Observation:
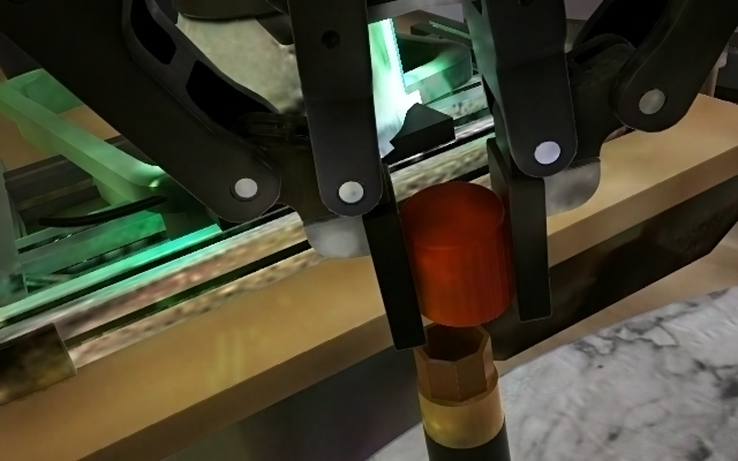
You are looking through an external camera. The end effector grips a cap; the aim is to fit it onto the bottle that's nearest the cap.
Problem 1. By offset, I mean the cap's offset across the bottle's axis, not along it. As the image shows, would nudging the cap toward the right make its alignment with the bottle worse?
Yes

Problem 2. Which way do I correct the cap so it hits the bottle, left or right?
left

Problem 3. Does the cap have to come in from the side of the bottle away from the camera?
No

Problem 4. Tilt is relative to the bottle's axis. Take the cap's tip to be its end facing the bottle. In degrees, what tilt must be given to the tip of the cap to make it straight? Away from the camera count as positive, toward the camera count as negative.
-10°

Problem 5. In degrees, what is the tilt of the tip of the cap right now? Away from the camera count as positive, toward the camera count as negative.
+10°

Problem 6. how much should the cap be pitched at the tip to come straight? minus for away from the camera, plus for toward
+10°
